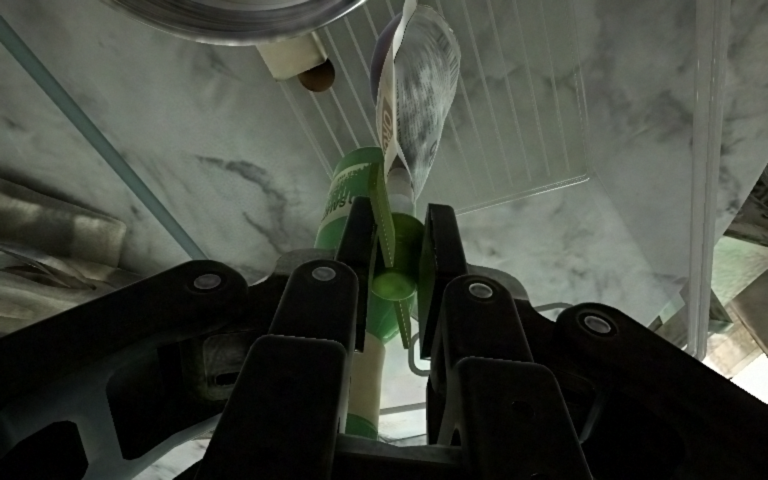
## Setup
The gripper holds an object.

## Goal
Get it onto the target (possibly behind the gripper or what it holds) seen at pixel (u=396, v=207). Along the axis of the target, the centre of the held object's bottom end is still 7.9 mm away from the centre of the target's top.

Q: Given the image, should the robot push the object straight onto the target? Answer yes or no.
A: No. Swing the object's tail end 5 degrees toward the camera, pivoting on its leading end. Shift the object 2.5 mm toward the camera. Then slide it straight on.

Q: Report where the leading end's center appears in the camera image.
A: x=396, y=230

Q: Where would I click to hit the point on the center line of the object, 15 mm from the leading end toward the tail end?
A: x=393, y=270

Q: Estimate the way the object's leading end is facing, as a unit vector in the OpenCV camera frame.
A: [0.07, -0.71, 0.70]

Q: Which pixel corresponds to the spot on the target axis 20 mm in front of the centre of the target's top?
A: x=393, y=252

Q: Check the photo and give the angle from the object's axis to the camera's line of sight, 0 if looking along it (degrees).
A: 45

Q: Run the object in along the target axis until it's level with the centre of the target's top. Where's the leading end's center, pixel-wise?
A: x=397, y=214

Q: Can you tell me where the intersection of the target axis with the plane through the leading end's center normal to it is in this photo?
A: x=395, y=223
